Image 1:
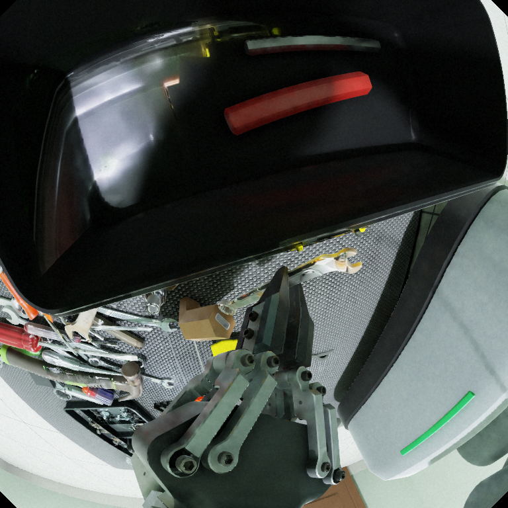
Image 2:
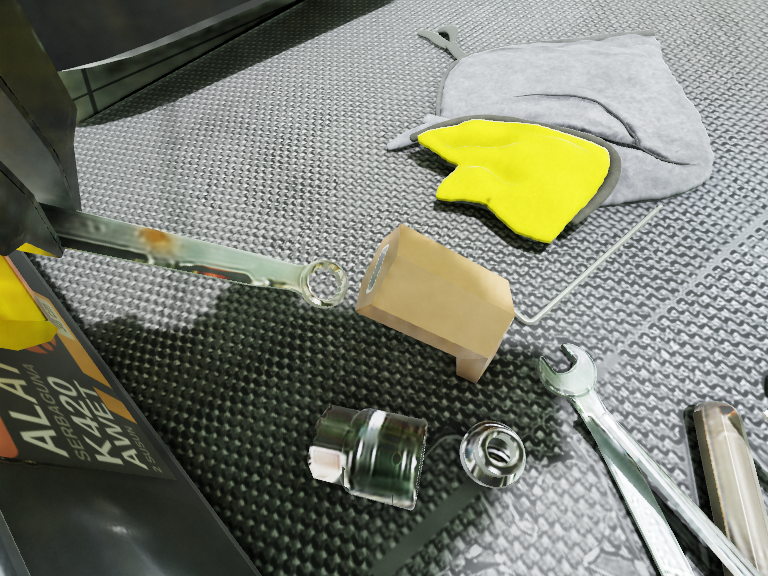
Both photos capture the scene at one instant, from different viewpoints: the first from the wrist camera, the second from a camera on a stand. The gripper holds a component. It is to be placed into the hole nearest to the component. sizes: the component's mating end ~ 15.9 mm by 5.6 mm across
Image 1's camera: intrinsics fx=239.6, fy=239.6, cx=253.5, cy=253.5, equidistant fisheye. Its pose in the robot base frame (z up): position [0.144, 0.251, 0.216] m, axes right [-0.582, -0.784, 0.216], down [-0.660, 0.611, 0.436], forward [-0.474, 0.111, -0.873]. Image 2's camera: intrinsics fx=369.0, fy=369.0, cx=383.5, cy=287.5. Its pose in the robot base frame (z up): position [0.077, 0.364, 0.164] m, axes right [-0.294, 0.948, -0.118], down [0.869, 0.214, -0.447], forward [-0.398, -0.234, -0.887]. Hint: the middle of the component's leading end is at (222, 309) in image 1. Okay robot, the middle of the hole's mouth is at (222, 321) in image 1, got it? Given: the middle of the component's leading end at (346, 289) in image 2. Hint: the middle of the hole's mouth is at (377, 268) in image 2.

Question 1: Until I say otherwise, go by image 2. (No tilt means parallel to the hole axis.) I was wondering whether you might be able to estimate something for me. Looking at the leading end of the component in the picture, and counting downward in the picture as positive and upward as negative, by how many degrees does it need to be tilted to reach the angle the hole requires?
+10°

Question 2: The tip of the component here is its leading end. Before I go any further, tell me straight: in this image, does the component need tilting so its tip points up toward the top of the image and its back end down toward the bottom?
No

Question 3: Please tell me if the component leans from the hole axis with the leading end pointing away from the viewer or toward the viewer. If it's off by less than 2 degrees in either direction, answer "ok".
away

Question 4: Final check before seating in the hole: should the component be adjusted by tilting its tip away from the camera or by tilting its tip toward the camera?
It should be adjusted by tilting its tip 10° toward the camera.

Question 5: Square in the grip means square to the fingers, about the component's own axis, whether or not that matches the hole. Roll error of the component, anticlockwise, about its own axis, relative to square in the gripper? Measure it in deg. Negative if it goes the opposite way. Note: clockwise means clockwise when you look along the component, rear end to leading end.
-5

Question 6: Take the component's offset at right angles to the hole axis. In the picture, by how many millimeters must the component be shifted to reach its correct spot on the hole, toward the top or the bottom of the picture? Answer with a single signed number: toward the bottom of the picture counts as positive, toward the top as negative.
-10.9 mm

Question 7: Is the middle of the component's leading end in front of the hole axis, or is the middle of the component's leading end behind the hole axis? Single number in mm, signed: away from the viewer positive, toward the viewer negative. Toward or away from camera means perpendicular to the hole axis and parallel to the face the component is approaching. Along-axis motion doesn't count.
1.5

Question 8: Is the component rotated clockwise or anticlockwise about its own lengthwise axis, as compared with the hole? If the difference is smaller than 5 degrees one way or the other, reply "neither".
neither
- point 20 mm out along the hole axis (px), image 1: (239, 318)
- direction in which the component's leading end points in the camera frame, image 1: [-0.61, 0.38, 0.70]
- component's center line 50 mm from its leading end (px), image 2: (181, 249)
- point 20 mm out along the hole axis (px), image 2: (323, 242)
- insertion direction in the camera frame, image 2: [0.87, 0.42, 0.26]
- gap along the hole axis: 6.2 mm
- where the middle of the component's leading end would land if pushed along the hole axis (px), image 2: (362, 297)
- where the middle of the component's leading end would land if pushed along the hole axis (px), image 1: (217, 310)

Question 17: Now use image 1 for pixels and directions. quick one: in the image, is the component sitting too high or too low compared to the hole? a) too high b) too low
a

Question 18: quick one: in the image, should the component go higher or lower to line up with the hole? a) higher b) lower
b

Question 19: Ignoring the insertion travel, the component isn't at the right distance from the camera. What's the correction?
Move it farther from the camera.
